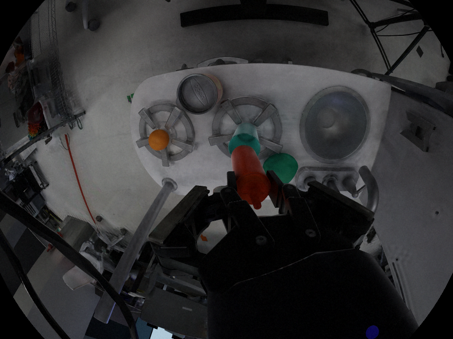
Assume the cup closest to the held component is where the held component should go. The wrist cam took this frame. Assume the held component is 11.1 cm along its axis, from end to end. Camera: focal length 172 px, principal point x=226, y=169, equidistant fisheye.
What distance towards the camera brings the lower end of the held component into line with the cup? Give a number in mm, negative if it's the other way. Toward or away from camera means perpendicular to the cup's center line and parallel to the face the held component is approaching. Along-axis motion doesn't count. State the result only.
1.8
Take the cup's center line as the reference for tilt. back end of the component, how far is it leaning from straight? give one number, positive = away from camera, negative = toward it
-9.5°
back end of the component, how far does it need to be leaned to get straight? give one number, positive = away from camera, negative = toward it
+9.5°
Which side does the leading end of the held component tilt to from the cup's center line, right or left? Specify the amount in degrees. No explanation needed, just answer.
8.5° left
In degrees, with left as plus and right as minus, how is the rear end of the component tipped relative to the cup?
-8.5°
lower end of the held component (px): x=243, y=156
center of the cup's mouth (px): x=244, y=148
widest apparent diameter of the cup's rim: 31 px
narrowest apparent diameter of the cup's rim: 27 px
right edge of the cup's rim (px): x=259, y=150
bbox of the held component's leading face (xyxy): [231, 144, 256, 168]
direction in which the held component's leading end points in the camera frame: [-0.01, -0.42, 0.91]
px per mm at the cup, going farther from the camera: 0.6
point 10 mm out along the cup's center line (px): x=243, y=151
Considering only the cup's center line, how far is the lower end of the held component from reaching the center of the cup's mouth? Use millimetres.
Unclear from this far: about 2 to 28 mm. A closer look would settle it.
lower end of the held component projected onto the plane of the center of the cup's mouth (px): x=244, y=149
